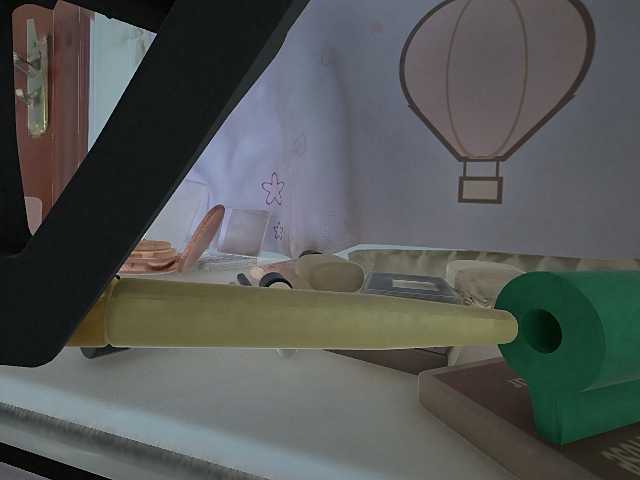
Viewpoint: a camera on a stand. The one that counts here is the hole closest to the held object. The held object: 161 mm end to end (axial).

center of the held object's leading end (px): [508, 326]
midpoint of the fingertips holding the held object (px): [3, 342]
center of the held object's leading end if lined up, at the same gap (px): [504, 334]
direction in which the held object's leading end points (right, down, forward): [0.95, 0.10, 0.31]

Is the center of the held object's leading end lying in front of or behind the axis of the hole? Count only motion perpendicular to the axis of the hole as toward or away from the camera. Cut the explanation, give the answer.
in front
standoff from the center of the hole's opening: 12.4 mm
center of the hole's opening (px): [540, 330]
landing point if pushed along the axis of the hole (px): [545, 323]

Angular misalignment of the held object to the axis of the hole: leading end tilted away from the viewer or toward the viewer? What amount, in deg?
toward, 3 degrees

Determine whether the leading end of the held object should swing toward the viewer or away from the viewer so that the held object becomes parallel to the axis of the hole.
away

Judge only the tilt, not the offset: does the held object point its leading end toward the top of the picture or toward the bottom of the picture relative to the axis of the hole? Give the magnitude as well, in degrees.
down, 6 degrees
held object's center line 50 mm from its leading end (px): [296, 320]
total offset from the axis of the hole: 2.3 mm
